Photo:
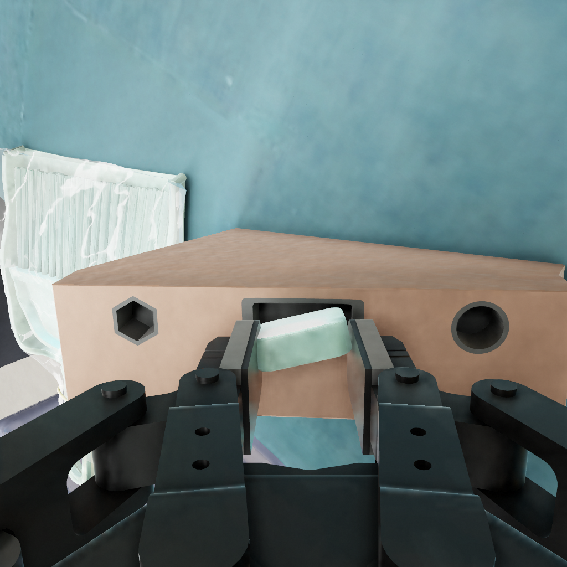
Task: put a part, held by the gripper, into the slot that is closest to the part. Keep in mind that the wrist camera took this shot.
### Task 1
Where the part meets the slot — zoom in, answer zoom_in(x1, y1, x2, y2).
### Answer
zoom_in(220, 270, 380, 430)
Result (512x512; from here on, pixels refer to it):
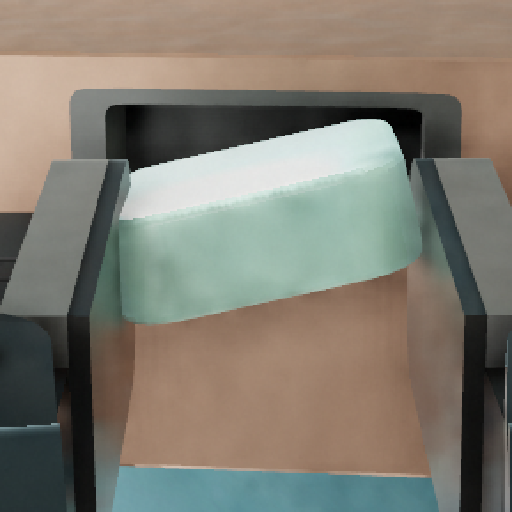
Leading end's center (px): x=260, y=192
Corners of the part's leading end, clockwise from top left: x=117, y=173, x=381, y=114, x=403, y=211, x=140, y=269
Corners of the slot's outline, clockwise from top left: x=104, y=103, x=425, y=108, x=422, y=243, x=108, y=236
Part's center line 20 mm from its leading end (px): x=259, y=239
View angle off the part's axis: 11°
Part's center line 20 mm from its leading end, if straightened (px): x=244, y=276
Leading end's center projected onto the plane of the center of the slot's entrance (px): x=262, y=178
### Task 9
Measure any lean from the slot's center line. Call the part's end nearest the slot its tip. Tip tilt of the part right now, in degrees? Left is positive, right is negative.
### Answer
+2°
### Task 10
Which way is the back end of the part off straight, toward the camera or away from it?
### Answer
Toward the camera, by 10°.
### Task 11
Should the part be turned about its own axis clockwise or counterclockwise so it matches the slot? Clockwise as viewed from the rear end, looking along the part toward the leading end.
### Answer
Clockwise
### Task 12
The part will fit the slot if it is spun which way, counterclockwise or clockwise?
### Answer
clockwise
